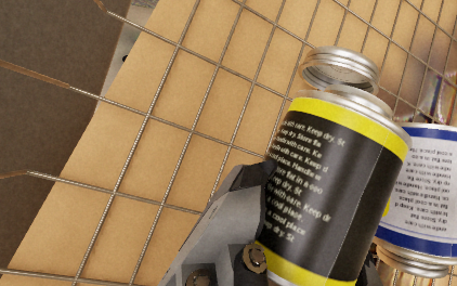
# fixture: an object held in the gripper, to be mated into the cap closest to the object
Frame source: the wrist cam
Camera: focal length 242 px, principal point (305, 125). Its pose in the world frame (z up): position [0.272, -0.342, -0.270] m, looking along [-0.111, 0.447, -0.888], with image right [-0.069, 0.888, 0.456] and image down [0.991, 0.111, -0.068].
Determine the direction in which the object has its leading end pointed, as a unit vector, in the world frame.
[-0.93, 0.36, 0.11]
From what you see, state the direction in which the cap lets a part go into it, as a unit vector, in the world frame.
[-0.97, 0.23, 0.05]
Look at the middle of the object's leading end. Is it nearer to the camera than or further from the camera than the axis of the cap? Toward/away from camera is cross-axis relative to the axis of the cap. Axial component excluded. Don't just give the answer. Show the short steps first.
Leading end at (357, 103), cap at (336, 83)
Gap along the axis ≈ 9.7 mm
Pushed straight in, it lands at (362, 87)
Its miss has a component of 2.4 px nearer to the camera
Scale that way ≈ 0.64 px/mm
Offset = 2.4 / 0.64 = 3.8 mm
=> nearer
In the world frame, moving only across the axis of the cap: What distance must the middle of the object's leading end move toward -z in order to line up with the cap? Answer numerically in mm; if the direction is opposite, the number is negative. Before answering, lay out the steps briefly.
Move to the right ≈ -14.7 mm, along [0.22, 0.82, 0.53]
Move further from the camera ≈ 3.7 mm, along [0.08, 0.53, -0.85]
z: -14.7 × 0.53 + 3.7 × -0.85 = -10.9 mm
=> 10.9
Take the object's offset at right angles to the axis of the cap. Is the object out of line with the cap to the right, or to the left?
right
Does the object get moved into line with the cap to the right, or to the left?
left
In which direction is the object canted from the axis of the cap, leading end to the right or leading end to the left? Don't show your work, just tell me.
right
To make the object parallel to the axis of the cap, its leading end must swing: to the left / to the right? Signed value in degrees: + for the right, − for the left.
-8
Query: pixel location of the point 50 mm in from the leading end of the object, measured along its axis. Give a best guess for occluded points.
(320, 185)
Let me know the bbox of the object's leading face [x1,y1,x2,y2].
[325, 84, 393, 119]
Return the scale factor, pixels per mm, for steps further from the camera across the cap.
0.6
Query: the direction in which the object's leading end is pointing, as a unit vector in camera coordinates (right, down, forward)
[0.43, -0.89, 0.16]
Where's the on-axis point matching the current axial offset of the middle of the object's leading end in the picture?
(332, 98)
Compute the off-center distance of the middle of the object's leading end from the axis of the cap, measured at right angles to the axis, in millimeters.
15.1 mm
